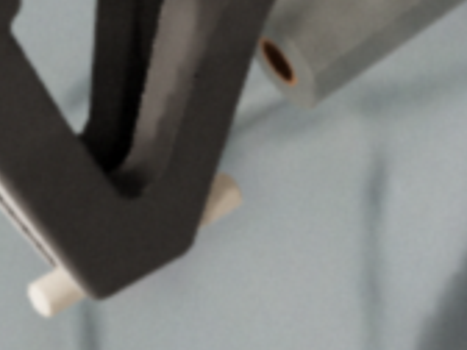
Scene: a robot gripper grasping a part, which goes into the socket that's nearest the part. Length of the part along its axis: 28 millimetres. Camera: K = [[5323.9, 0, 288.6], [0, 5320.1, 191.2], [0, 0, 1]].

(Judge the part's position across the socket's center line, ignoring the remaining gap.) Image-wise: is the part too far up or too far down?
Too far down
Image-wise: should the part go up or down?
Up
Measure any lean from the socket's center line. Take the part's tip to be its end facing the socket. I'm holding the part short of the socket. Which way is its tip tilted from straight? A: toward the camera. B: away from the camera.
B
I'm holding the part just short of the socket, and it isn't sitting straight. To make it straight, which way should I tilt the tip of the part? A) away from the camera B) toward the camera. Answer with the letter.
B
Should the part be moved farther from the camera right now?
No
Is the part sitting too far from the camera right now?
Yes
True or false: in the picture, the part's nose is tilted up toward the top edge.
False
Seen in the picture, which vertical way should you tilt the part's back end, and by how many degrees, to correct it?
Down, 4°
